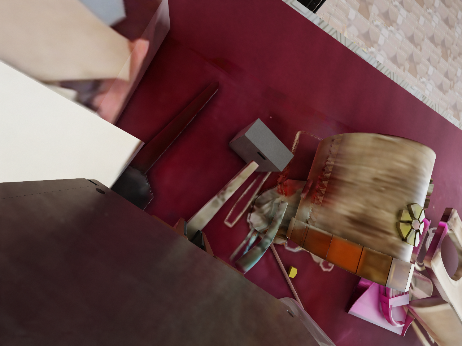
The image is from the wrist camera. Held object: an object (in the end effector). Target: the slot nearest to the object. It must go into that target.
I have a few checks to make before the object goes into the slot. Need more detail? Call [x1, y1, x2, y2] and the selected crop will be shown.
[200, 110, 300, 210]
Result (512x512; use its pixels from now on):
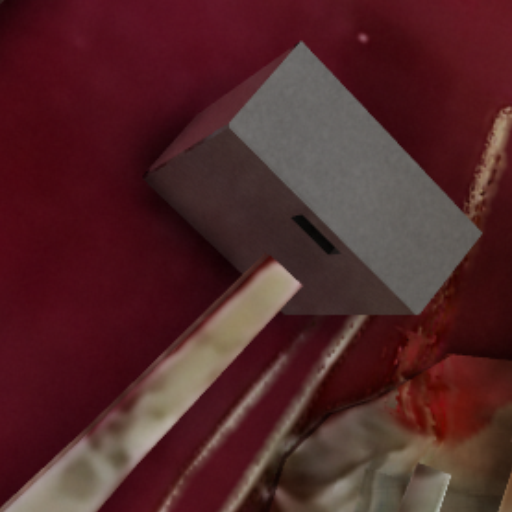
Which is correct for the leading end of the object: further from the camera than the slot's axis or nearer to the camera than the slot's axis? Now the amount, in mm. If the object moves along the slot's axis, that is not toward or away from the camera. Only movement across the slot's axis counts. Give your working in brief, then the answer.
Leading end at (284, 268), slot at (315, 235)
Gap along the axis ≈ 8.5 mm
Pushed straight in, it lands at (311, 235)
Its miss has a component of 3.2 px further from the camera
Scale that way ≈ 1.93 px/mm
Offset = 3.2 / 1.93 = 1.7 mm
=> 1.7 mm further
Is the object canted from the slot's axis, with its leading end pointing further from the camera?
no
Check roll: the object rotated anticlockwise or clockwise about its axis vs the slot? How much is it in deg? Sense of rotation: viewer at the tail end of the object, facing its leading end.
1 deg clockwise
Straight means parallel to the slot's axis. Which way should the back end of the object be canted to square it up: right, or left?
It should be canted right.
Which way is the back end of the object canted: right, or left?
It's canted left.
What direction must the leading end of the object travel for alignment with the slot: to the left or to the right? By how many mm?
0.6 mm right
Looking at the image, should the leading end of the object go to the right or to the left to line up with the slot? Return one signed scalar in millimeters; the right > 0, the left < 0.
0.6
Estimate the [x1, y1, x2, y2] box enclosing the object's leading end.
[265, 251, 302, 285]
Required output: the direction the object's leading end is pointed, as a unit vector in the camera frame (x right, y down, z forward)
[0.68, -0.73, -0.08]
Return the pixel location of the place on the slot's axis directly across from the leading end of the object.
(288, 268)
